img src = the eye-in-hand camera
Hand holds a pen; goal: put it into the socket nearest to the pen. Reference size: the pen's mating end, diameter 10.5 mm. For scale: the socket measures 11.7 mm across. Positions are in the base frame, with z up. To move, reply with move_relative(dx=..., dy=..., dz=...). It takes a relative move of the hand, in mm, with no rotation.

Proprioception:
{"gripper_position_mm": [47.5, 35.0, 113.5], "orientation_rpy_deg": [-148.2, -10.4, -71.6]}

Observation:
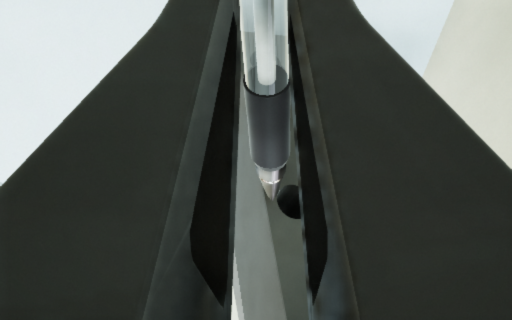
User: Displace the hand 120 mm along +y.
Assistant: move_relative(dx=0.0, dy=120.0, dz=0.0)
